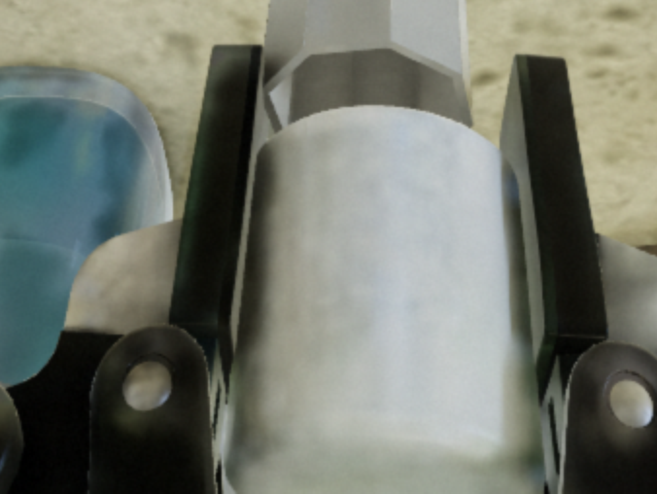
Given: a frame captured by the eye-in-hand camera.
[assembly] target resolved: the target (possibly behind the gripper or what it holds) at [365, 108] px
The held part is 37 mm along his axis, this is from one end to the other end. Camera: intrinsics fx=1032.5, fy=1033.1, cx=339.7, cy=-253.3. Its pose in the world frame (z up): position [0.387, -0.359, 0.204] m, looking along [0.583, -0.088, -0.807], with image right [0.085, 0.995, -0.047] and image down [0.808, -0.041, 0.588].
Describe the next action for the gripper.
Move the held part 2.6 mm to the left and 3.5 mm nearer to the camera. Then push it straight on.
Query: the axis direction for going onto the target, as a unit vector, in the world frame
[0.00, 0.00, -1.00]
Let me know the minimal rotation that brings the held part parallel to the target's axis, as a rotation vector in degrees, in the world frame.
[0, -1, 0]
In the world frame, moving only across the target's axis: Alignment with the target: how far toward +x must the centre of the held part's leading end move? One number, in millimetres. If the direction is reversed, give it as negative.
-3.7
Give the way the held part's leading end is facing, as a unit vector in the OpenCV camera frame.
[0.05, -0.60, 0.80]
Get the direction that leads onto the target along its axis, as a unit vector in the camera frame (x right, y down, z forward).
[0.05, -0.59, 0.81]
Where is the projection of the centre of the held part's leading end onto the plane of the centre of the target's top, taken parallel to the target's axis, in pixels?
(384,124)
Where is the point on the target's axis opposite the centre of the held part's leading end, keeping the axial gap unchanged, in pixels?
(364,158)
